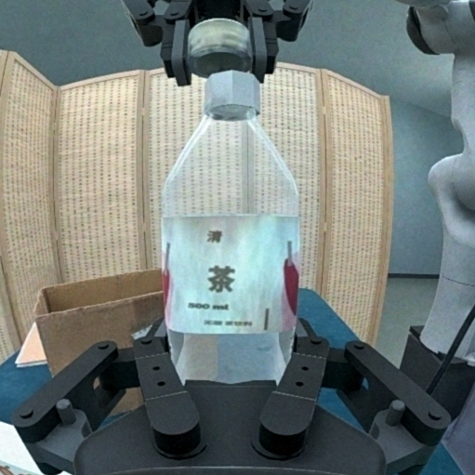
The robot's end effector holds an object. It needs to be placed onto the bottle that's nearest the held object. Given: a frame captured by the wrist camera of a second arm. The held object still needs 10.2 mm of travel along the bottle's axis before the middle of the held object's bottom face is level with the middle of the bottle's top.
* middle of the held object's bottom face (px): (219, 65)
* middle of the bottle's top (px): (232, 82)
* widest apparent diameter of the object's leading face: 66 px
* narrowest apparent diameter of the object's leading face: 32 px
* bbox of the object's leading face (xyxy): [187, 47, 253, 79]
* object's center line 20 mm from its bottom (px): (219, 36)
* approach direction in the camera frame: [0.01, 0.95, 0.31]
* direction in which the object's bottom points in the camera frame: [0.03, 0.97, 0.25]
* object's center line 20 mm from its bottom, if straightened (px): (219, 35)
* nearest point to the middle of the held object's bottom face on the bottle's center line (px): (231, 65)
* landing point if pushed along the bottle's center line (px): (220, 81)

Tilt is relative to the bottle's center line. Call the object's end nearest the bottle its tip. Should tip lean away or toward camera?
away

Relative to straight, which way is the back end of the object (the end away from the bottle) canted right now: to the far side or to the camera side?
Far side
